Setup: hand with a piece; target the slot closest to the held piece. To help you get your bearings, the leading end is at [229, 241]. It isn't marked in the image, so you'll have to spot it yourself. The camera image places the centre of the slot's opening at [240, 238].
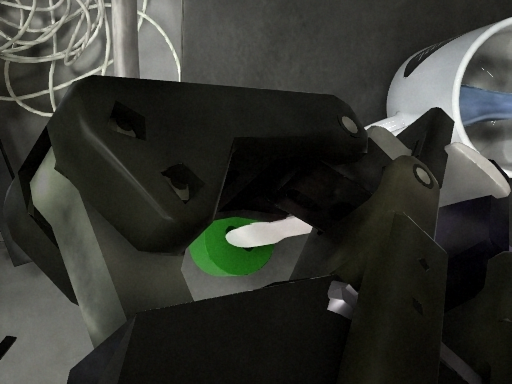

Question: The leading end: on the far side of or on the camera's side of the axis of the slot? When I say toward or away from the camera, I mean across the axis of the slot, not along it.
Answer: camera's side
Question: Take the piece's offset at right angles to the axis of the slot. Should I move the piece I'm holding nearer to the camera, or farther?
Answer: I should move it farther.
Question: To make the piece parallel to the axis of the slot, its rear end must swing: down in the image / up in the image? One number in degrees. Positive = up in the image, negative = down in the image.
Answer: 0
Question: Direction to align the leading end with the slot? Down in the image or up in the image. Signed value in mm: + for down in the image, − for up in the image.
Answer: -0.3
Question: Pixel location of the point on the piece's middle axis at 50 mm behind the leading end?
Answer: [256, 233]
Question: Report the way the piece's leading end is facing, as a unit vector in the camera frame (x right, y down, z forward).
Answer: [-0.31, 0.16, 0.94]
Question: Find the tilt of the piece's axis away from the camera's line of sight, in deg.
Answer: 16°
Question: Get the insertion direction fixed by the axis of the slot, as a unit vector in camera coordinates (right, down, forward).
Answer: [-0.31, 0.16, 0.94]
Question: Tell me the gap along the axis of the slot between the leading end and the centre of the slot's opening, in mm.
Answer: 2.2 mm
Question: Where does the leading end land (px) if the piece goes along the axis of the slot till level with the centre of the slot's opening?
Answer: [228, 241]
